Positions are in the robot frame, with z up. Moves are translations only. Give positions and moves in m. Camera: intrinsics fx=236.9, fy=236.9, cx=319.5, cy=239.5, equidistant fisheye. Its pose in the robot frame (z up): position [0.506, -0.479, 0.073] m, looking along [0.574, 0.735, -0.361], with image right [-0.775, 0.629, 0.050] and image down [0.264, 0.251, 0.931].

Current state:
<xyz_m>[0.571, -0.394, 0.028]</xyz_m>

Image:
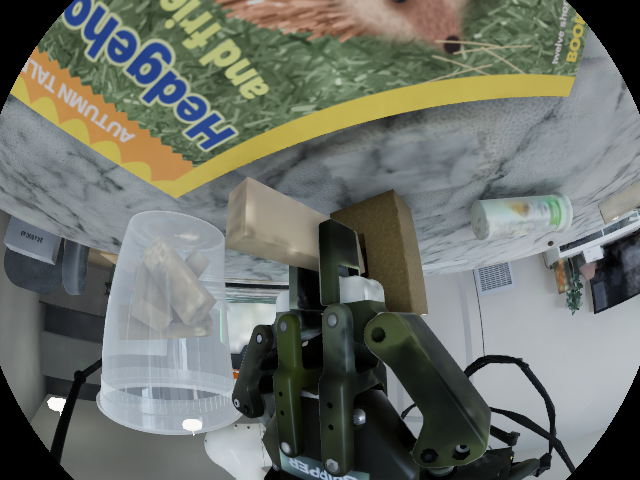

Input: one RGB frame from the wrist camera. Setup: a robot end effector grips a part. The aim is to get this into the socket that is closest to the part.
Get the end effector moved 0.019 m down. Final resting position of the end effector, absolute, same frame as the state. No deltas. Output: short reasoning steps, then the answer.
Now at [0.571, -0.394, 0.028]
Move by [0.000, 0.000, -0.019]
x: 0.571 + 0.000 = 0.571
y: -0.394 + 0.000 = -0.394
z: 0.028 - 0.019 = 0.009
So: [0.571, -0.394, 0.009]
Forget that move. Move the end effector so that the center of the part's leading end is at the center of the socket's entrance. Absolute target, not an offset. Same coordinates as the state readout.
[0.570, -0.392, 0.029]
